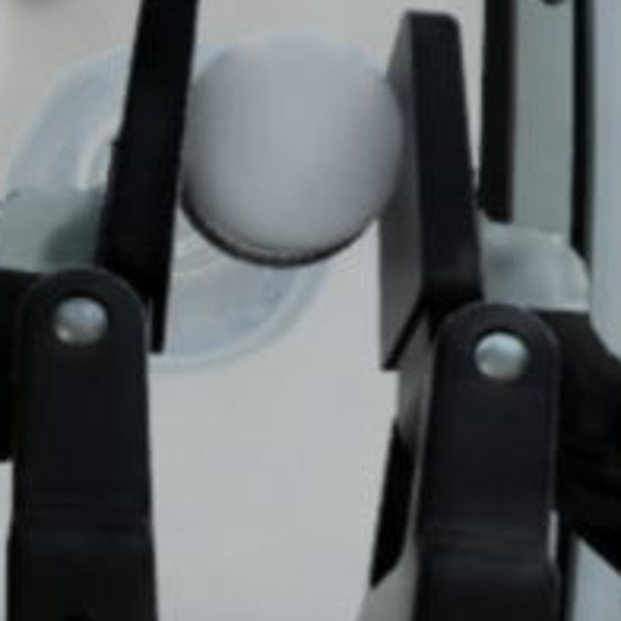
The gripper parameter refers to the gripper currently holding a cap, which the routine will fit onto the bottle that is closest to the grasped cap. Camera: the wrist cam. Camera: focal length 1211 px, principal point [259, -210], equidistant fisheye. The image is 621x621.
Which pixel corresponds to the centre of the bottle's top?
[174, 178]
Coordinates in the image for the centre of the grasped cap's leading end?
[280, 158]
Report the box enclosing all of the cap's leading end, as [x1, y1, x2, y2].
[168, 51, 390, 268]
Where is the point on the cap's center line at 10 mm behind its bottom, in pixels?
[288, 147]
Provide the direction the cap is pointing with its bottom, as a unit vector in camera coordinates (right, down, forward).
[-0.07, 0.42, 0.90]
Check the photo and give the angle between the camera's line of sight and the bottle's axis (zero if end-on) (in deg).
6
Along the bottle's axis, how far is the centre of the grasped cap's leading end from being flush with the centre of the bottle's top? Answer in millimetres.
Hard to tell from nearly end-on: about 20 to 39 mm. A look from the side would settle it.
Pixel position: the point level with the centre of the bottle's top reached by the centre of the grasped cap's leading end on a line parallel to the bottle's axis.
[264, 179]
